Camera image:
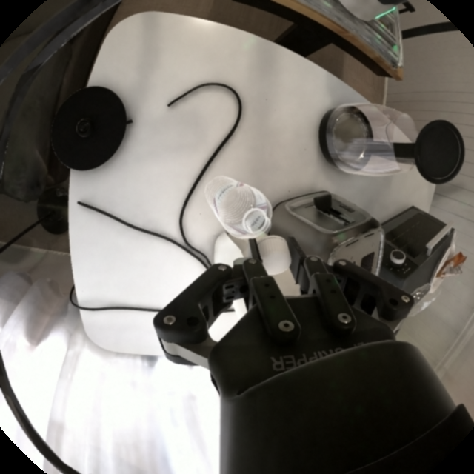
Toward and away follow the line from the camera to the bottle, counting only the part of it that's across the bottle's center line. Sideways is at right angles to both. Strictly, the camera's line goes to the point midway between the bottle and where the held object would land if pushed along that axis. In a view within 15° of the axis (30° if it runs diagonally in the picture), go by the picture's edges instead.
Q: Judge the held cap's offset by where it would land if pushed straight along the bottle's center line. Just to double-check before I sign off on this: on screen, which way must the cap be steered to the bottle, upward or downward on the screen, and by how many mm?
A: Upward, 8.3 mm
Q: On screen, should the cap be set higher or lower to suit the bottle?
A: higher
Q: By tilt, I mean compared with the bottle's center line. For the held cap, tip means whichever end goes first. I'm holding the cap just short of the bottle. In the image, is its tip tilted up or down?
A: Up
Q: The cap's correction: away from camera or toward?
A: Away from the camera.
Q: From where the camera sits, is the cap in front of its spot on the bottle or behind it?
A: in front
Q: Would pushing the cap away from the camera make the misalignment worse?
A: No
